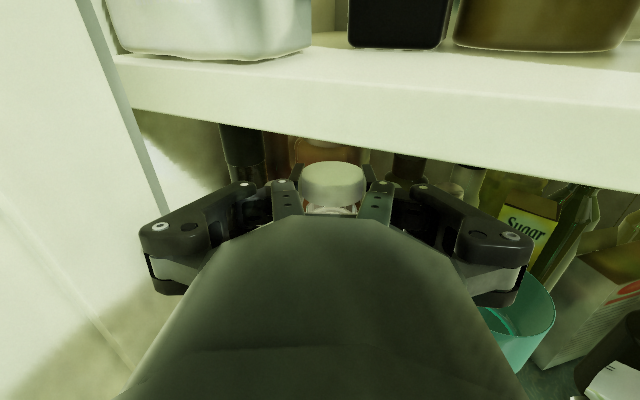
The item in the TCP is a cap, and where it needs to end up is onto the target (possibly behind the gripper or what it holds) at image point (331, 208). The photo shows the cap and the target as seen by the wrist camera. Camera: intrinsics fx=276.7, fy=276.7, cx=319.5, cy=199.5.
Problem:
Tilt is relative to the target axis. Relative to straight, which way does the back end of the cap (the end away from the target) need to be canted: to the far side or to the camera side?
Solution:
Camera side
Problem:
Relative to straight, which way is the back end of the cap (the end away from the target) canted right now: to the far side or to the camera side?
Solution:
Far side
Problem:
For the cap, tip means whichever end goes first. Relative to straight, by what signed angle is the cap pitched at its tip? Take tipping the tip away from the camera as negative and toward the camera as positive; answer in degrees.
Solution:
+5°
